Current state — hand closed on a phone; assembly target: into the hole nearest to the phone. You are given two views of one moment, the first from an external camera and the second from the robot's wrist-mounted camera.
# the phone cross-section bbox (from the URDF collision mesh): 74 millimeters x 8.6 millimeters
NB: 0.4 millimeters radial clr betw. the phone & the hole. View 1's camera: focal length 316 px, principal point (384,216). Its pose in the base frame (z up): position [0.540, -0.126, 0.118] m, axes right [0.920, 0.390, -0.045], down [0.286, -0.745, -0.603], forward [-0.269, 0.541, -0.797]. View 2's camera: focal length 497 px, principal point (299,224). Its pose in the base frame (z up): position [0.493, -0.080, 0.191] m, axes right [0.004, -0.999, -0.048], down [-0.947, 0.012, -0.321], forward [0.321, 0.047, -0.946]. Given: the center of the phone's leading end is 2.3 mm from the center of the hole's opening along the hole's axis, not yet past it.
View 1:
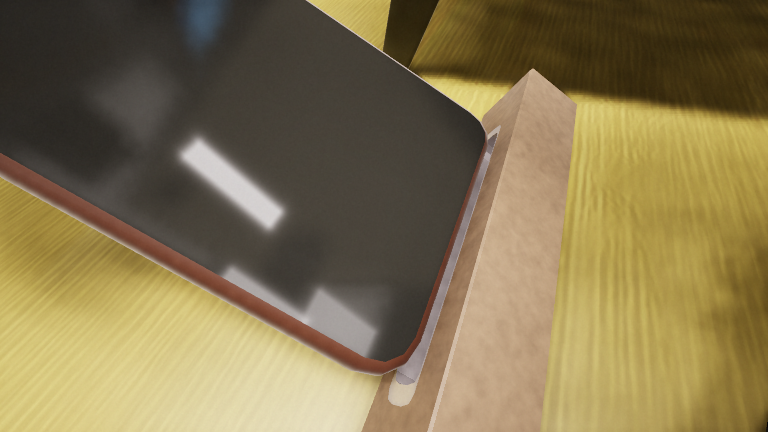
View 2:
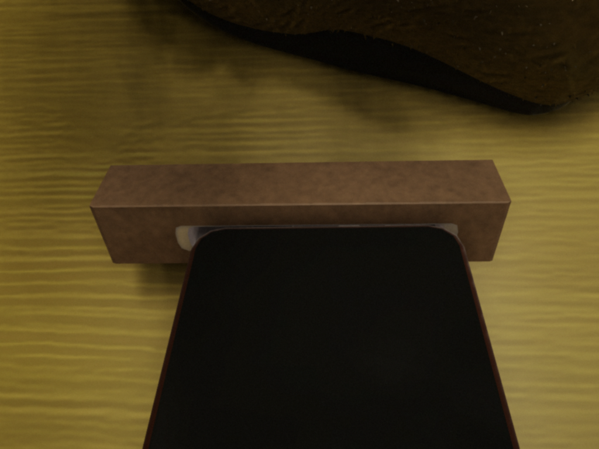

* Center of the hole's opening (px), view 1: (456,230)
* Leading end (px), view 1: (455,230)
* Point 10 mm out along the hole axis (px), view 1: (424,209)
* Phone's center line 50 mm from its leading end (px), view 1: (267,111)
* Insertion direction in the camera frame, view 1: [0.82, 0.54, 0.15]
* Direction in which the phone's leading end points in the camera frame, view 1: [0.84, 0.52, 0.10]
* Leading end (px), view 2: (325,233)
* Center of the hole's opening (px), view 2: (315,237)
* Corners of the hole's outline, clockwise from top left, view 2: (185,226), (446,224), (441,248), (191,249)
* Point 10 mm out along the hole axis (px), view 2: (314,262)
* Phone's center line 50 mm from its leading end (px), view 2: (327,402)
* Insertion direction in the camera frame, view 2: [0.03, -0.67, 0.74]
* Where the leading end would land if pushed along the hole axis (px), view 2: (325,227)
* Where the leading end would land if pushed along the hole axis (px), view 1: (462,235)
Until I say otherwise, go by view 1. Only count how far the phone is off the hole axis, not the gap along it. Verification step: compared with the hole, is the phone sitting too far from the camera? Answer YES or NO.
NO
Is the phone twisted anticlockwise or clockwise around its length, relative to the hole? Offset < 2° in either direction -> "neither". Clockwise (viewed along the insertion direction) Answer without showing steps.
neither
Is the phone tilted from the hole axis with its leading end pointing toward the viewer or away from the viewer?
Toward
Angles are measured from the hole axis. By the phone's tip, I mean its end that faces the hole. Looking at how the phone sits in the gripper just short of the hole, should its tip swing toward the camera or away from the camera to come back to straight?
Its tip should swing 3° away from the camera.
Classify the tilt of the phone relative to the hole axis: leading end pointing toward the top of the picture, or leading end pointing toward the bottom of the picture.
Up
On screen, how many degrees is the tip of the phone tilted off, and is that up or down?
2°, up
